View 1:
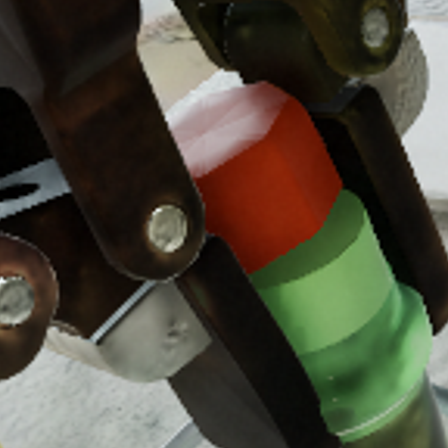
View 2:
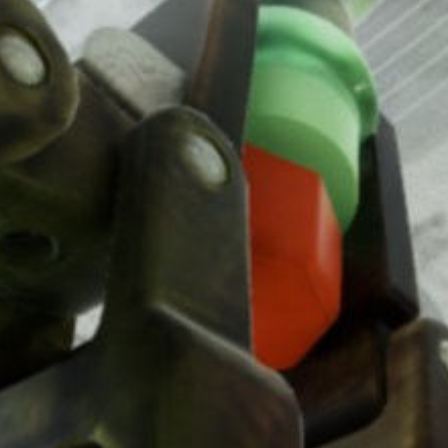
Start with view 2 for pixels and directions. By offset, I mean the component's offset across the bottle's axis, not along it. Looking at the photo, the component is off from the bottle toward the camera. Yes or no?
No
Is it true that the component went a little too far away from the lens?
Yes
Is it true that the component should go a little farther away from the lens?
No
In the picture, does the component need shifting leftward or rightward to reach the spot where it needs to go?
It needs shifting rightward.
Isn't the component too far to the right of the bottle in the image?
No
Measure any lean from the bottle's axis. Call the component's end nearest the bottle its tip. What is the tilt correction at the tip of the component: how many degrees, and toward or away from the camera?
5.9° away from the camera
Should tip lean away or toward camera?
away
